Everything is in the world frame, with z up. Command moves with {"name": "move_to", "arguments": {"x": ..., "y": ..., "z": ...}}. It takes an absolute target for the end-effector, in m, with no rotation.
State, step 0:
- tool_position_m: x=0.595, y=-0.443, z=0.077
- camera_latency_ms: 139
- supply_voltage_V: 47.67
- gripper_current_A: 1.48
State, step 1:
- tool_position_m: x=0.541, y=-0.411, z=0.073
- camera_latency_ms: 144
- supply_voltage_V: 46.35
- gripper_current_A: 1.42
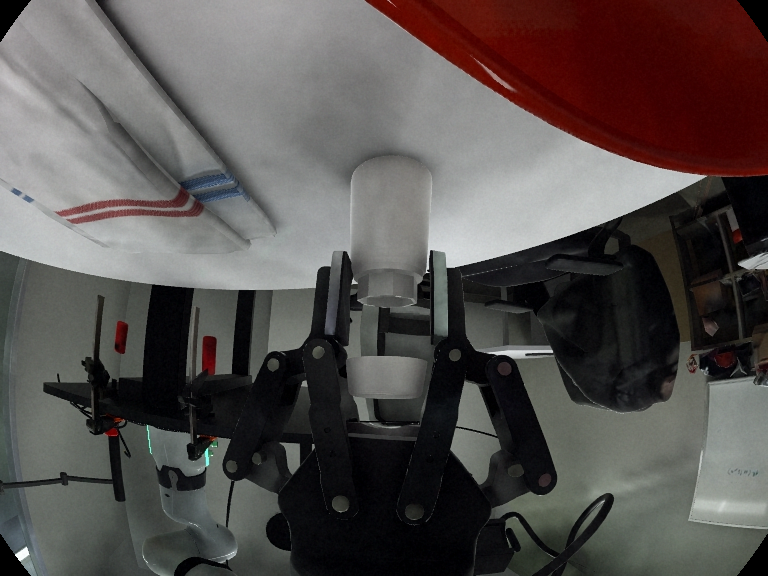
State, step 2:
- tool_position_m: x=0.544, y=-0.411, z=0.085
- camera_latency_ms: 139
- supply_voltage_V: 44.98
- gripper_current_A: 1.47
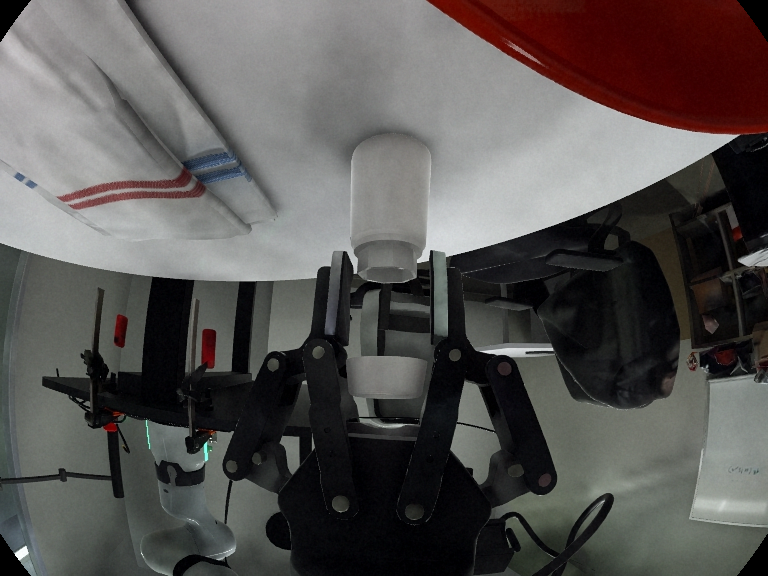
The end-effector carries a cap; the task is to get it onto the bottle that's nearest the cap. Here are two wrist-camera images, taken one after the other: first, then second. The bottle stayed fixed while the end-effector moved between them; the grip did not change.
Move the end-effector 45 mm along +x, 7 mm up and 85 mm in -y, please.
{"name": "move_to", "arguments": {"x": 0.589, "y": -0.496, "z": 0.092}}
